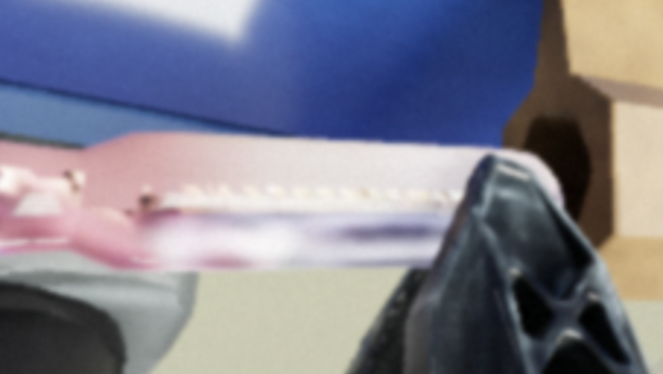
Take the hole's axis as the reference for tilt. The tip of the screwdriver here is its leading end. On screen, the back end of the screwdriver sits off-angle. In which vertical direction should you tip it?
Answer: Up
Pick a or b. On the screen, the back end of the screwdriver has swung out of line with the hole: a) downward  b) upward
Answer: a
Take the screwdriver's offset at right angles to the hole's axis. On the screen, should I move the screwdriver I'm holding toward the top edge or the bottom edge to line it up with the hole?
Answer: top
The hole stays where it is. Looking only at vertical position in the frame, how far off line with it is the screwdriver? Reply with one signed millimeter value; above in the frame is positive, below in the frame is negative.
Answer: -5.3 mm
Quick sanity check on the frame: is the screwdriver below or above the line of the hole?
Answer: Below
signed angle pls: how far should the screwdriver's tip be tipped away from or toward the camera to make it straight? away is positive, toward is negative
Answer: -8°
